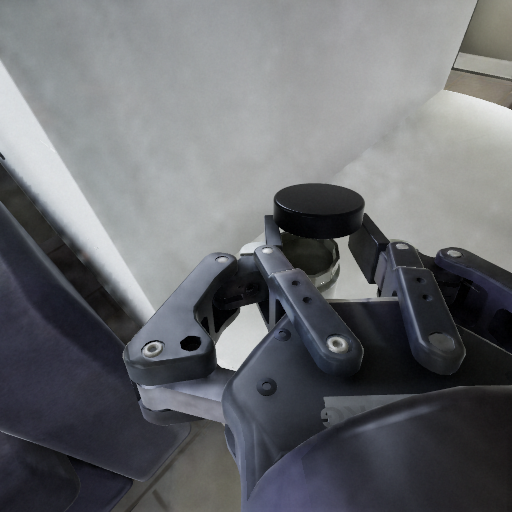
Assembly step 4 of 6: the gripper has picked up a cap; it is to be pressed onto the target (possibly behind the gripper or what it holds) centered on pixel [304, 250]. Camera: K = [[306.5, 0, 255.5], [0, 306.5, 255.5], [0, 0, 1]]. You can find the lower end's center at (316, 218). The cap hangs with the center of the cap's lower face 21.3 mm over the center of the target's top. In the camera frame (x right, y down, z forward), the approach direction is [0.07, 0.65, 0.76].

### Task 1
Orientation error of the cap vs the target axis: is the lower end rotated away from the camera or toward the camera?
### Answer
toward
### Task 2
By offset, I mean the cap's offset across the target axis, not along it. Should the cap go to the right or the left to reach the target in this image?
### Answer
The left
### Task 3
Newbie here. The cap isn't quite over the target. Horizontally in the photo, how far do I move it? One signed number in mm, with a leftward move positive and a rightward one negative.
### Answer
+5 mm
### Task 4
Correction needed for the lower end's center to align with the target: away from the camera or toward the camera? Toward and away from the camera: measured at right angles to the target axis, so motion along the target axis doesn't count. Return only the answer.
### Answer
toward
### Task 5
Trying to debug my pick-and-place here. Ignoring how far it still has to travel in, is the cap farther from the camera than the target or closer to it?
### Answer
Farther
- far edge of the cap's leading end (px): (317, 202)
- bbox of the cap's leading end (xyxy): [273, 202, 361, 239]
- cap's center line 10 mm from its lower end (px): (318, 200)
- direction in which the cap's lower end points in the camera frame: [0.02, 0.85, 0.53]
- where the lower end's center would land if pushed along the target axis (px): (313, 246)
